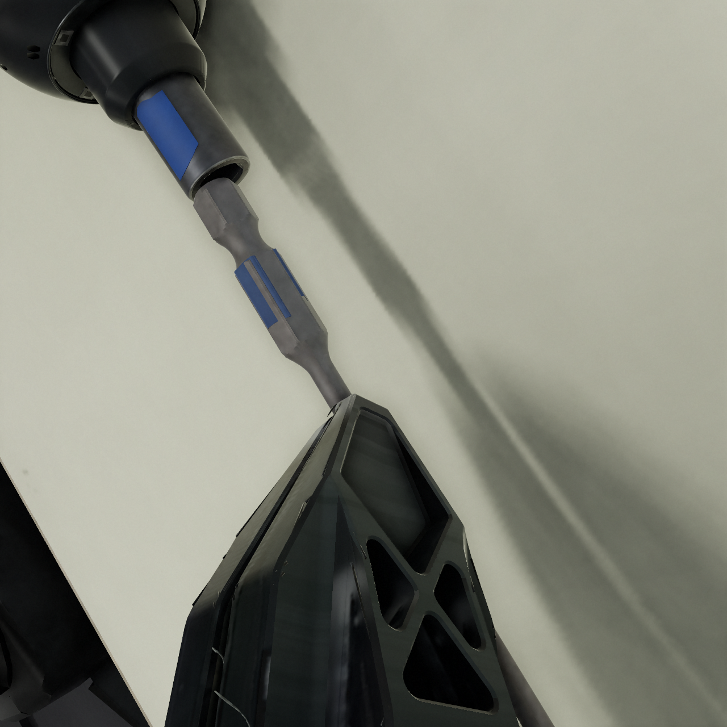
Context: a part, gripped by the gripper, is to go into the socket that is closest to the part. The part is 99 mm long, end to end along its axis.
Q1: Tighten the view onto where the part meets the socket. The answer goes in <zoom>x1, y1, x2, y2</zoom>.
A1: <zoom>130, 110, 380, 360</zoom>
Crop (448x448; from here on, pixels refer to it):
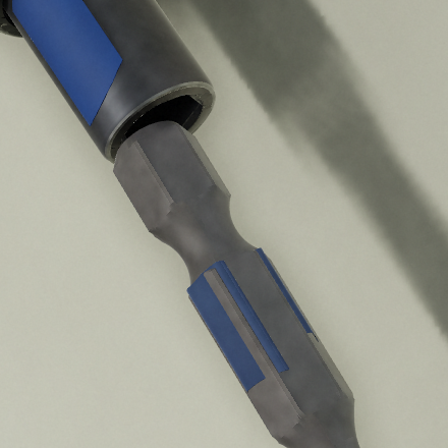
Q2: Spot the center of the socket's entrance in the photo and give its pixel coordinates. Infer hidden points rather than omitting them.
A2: (162, 126)
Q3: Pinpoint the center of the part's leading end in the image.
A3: (147, 142)
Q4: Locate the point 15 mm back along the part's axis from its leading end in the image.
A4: (244, 302)
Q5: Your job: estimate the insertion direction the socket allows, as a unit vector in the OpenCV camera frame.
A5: [-0.56, -0.82, 0.08]
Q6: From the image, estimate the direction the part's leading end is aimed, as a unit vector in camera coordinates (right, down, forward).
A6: [-0.52, -0.84, 0.13]
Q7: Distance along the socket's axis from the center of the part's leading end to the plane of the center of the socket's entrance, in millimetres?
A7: 1.1 mm
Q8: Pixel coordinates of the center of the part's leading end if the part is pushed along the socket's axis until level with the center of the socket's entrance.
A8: (139, 130)
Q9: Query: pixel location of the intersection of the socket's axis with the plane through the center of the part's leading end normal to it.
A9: (170, 137)
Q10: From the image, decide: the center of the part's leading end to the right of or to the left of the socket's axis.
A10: left
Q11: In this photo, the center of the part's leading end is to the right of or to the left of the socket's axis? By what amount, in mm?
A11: 1.7 mm left
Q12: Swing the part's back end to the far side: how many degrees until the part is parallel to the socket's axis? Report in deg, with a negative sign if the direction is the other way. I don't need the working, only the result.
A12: 3
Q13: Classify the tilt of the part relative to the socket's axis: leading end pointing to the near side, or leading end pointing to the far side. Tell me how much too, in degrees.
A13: 3° to the far side
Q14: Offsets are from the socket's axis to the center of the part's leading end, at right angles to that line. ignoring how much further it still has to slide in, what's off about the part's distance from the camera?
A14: it's too close
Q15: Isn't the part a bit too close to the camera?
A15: Yes
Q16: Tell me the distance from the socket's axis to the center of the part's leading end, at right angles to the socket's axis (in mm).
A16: 2.3
